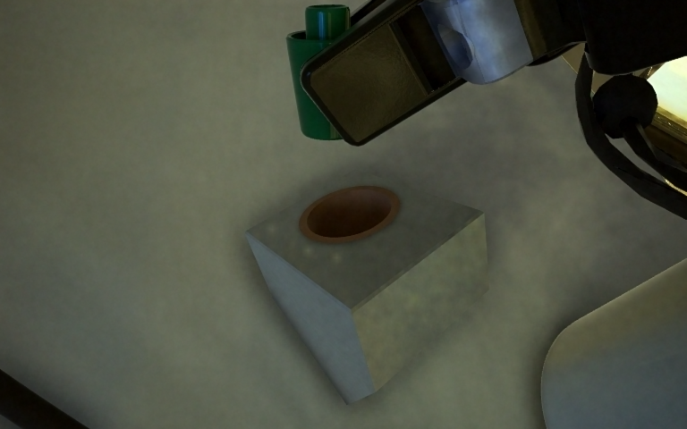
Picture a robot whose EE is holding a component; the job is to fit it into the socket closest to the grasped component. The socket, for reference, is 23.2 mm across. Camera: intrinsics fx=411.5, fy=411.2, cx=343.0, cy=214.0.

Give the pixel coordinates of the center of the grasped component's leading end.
[331, 129]
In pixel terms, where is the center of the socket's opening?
[348, 211]
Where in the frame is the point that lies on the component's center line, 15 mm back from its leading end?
[329, 67]
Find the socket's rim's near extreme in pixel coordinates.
[354, 234]
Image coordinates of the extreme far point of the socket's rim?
[343, 192]
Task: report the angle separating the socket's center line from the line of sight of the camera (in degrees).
60
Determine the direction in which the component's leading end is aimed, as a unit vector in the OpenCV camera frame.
[0.02, 0.86, 0.51]
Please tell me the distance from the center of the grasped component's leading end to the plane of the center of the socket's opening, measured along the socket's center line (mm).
22
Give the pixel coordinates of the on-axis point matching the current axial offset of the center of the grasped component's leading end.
[328, 136]
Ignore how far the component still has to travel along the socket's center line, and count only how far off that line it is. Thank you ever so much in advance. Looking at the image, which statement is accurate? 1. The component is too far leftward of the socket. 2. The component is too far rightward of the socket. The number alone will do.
2
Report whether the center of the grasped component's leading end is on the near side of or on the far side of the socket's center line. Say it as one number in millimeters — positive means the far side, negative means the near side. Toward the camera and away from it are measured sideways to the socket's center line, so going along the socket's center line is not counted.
+4
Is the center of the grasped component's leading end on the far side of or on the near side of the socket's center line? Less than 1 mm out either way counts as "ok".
Far side
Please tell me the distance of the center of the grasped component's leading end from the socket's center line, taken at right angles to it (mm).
5
